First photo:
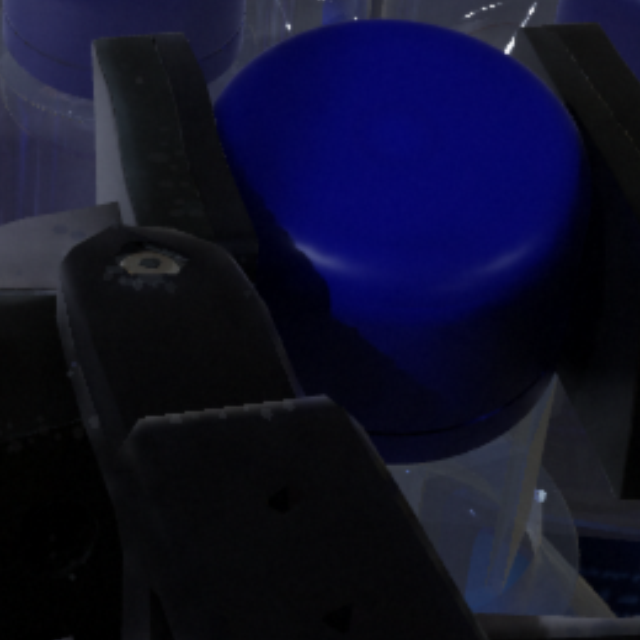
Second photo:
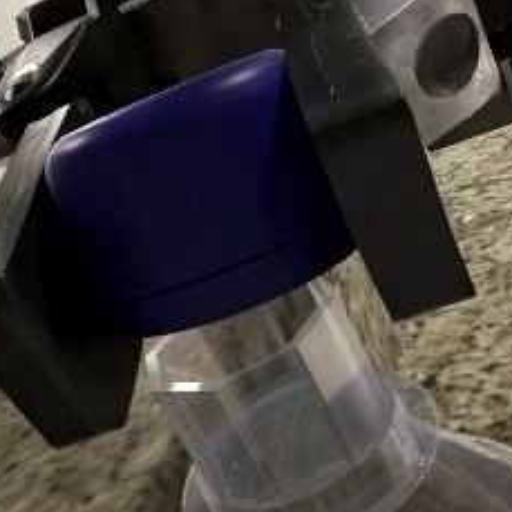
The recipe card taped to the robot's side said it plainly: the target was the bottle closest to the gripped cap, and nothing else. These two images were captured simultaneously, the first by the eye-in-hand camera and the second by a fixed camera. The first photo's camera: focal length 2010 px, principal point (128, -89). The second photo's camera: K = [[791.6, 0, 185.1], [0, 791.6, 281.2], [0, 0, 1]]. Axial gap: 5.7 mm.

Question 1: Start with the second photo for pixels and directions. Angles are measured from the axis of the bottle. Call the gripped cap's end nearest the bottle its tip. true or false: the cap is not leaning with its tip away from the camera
true

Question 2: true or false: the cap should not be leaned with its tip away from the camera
false

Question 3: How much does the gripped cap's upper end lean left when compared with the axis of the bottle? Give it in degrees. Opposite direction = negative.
-6

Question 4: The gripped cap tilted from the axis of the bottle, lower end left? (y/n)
yes

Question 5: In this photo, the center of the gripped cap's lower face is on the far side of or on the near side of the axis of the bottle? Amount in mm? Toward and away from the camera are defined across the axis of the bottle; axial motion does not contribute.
near side, 1.5 mm

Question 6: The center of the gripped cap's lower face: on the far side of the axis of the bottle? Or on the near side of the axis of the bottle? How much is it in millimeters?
near side, 1.5 mm

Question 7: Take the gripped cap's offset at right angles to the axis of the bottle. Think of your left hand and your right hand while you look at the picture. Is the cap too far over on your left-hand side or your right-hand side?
It's too far over on the right-hand side.

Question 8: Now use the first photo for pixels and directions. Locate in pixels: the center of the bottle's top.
(410, 367)

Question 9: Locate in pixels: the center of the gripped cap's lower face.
(376, 310)

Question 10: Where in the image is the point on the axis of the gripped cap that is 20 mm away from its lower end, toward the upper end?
(396, 139)

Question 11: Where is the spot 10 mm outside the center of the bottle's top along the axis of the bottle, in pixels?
(424, 274)

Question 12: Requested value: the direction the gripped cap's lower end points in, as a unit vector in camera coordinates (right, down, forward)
[0.01, 0.76, 0.65]

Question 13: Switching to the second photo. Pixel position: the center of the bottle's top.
(235, 327)

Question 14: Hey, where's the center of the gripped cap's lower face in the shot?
(238, 276)

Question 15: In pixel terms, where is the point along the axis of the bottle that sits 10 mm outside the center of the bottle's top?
(194, 252)

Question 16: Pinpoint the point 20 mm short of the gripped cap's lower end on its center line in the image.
(167, 99)

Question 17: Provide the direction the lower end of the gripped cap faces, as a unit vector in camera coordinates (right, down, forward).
[0.38, 0.90, 0.20]

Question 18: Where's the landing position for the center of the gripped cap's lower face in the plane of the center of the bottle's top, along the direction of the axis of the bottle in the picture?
(261, 319)

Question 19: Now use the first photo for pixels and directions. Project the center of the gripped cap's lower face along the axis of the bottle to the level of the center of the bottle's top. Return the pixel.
(369, 362)
